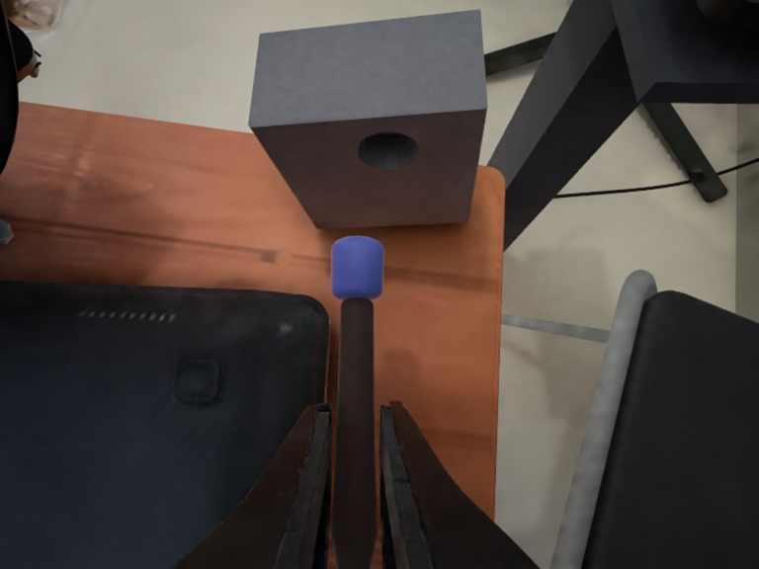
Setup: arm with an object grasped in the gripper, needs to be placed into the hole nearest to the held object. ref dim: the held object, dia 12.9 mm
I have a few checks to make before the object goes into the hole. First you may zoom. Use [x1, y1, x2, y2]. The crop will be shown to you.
[50, 0, 510, 460]
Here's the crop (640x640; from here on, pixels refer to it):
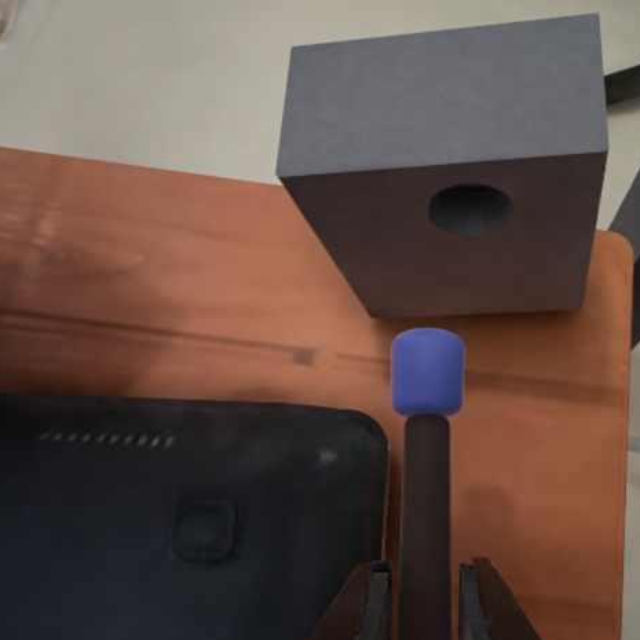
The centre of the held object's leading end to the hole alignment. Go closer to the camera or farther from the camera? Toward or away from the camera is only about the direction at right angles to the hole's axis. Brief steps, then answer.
Leading end at x=428, y=334, hole at x=470, y=211
Gap along the axis ≈ 28.9 mm
Pushed straight in, it lands at x=432, y=196
Its miss has a component of 14.0 px closer to the camera
Scale that way ≈ 3.09 px/mm
Offset = 14.0 / 3.09 = 4.5 mm
Final answer: Farther
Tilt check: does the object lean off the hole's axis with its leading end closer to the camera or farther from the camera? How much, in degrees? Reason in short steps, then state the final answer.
If it were straight, the object would be seen about 67° from end-on
It's seen about 74° from end-on
Its rear end leans 74 - 67 = 7° farther from the camera, so its leading end points closer to the camera
Final answer: Closer, 7°
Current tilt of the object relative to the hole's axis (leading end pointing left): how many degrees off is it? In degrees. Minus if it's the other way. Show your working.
Leading end at x=428, y=334
30 mm back along its center line: x=426, y=505
If it were straight, that would be at x=422, y=503
The difference has a component of 2.6 px right
At about 6.01 px/mm, that's 2.6 / 6.01 = 0.4 mm
Its rear end leans asin(0.4 / 30) = 1° that way, so its leading end points left
Final answer: 1
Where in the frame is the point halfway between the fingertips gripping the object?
x=425, y=590
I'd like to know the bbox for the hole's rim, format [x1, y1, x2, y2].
[427, 183, 514, 235]
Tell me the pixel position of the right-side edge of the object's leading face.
x=463, y=334
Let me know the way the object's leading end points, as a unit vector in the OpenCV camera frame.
[0.00, -0.98, 0.18]
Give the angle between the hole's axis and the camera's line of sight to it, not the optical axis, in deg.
55°
